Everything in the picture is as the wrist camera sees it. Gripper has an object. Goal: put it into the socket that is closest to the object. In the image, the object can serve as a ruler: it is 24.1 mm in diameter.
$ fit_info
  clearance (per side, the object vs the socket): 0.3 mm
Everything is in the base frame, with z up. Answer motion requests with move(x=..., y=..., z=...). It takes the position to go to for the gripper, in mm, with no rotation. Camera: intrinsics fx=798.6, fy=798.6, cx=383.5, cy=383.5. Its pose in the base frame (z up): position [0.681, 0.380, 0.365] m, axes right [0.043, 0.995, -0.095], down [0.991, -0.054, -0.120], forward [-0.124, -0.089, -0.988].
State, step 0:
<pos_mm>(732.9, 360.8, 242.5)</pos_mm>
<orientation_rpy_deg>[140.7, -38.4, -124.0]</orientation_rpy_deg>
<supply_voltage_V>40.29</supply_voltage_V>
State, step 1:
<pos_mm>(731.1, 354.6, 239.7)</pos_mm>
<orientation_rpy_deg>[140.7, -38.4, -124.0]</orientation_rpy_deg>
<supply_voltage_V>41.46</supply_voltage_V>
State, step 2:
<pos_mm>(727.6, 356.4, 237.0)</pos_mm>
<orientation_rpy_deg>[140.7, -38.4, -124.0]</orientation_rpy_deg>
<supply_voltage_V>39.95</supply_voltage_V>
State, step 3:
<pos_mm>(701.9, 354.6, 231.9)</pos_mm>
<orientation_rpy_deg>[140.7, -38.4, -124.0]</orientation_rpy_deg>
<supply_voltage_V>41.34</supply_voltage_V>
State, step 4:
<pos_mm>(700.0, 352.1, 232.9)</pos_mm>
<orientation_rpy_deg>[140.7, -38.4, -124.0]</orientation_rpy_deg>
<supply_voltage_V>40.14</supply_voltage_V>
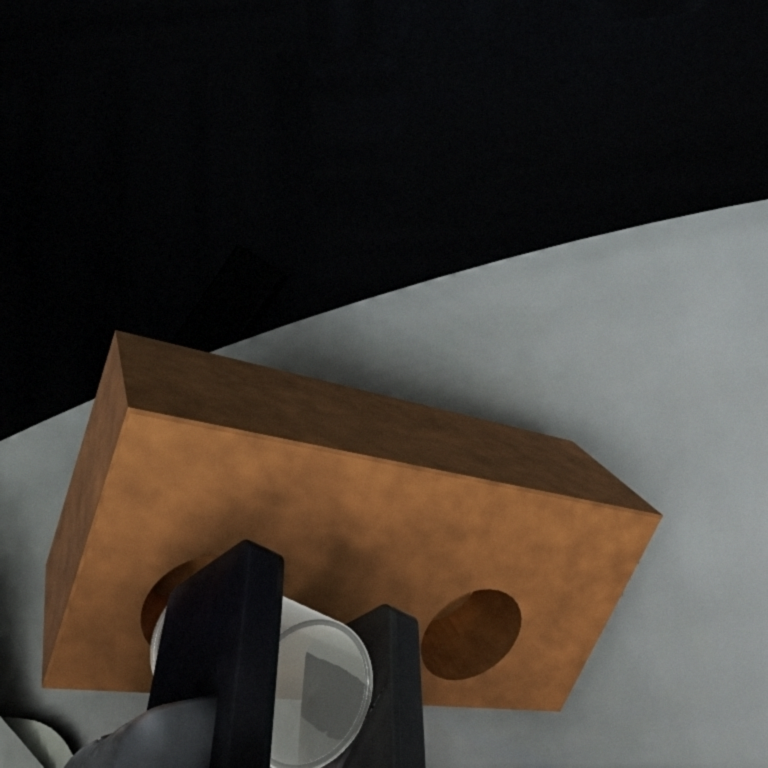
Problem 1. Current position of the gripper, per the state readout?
(700.0, 352.1, 232.9)
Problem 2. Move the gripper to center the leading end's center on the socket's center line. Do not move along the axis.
move(x=699.6, y=352.3, z=233.1)
